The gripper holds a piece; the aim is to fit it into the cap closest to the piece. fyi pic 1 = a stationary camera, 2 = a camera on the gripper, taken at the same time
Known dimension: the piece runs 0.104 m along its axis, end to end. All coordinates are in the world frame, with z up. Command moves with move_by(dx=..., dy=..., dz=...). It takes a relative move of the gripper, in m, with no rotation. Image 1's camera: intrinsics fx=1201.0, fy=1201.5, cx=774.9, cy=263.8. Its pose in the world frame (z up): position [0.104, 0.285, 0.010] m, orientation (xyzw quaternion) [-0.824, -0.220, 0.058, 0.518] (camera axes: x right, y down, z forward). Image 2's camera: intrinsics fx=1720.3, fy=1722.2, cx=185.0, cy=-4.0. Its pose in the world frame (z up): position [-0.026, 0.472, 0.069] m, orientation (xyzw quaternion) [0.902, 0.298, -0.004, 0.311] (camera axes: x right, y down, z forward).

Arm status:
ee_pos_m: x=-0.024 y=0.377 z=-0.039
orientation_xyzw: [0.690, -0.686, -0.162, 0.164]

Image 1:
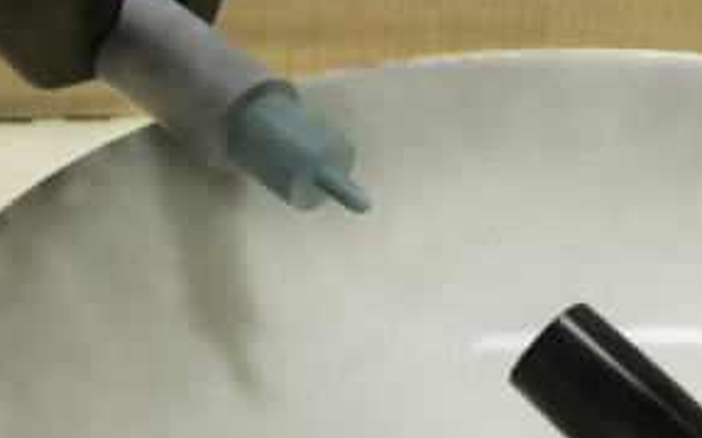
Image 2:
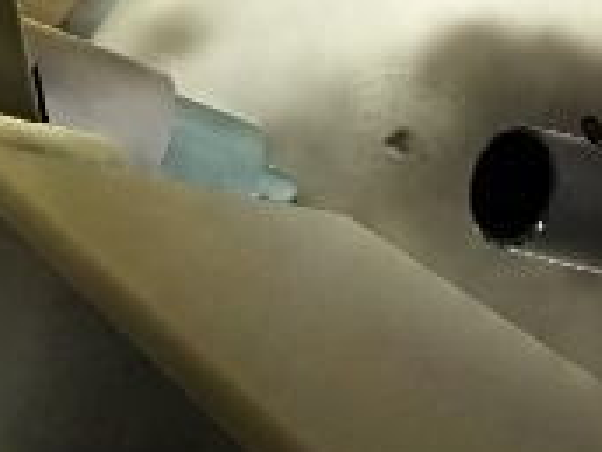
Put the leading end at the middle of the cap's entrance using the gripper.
move_by(dx=0.020, dy=0.005, dz=-0.012)
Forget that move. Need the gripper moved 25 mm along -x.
move_by(dx=-0.025, dy=0.000, dz=0.000)
